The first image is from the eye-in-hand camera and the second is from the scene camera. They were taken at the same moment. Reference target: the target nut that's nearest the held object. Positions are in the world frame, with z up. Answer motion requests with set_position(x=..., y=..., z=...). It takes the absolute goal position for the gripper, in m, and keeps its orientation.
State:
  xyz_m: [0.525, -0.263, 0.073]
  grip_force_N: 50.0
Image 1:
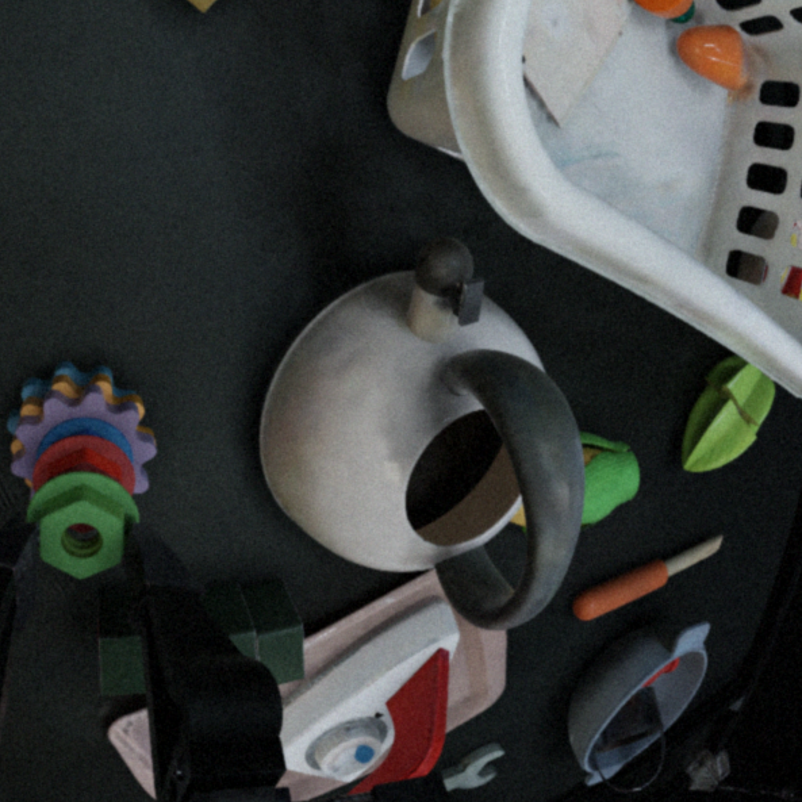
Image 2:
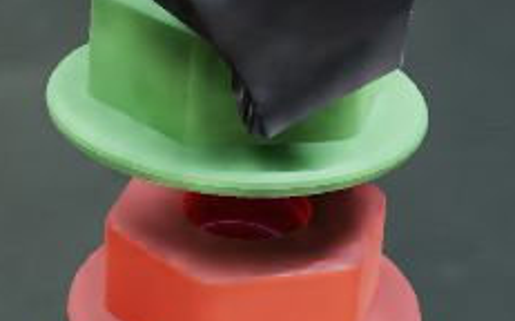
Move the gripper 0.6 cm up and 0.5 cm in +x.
set_position(x=0.530, y=-0.263, z=0.079)
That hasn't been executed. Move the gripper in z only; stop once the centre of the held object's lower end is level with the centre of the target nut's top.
set_position(x=0.525, y=-0.263, z=0.063)
